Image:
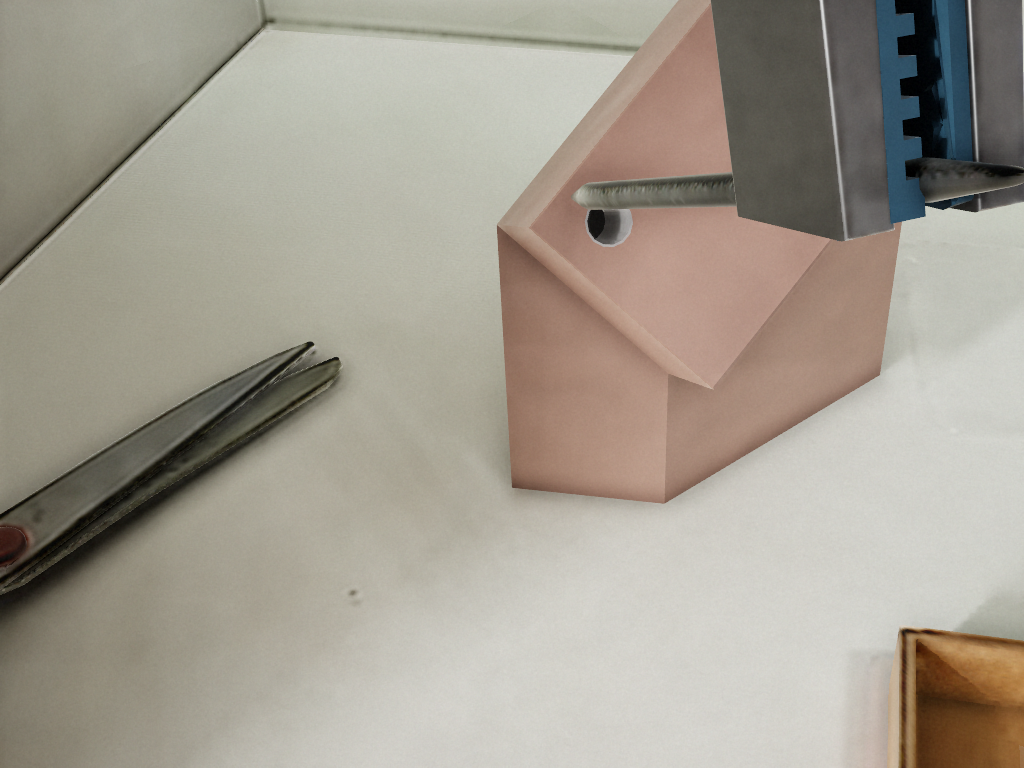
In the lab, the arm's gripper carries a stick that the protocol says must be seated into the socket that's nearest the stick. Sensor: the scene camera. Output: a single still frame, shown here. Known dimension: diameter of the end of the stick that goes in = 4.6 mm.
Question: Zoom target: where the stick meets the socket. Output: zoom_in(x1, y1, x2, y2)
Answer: zoom_in(470, 100, 690, 320)
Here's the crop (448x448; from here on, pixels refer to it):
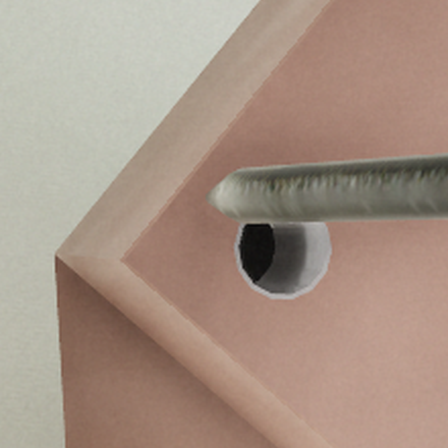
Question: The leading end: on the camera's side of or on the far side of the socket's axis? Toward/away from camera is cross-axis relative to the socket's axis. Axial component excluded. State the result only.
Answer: camera's side
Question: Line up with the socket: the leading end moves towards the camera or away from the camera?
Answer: away
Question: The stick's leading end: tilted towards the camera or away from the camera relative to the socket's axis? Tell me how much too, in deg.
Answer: 2.9 deg towards
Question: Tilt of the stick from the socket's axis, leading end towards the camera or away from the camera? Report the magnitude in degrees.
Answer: 2.9 deg towards
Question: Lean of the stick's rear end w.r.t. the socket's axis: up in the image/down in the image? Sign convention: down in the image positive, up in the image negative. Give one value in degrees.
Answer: -1.3
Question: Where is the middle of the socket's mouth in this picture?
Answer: [283, 248]
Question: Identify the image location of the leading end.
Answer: [210, 197]
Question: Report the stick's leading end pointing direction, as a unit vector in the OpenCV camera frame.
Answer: [-0.30, -0.11, 0.95]
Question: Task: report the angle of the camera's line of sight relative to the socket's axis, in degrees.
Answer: 18.3
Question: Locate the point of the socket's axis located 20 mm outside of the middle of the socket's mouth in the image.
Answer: [361, 254]
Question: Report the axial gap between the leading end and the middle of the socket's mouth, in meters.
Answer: 0.0025
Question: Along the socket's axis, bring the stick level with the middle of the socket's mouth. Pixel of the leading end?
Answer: [202, 197]
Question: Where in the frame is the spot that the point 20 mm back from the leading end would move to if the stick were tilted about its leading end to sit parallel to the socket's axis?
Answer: [284, 198]
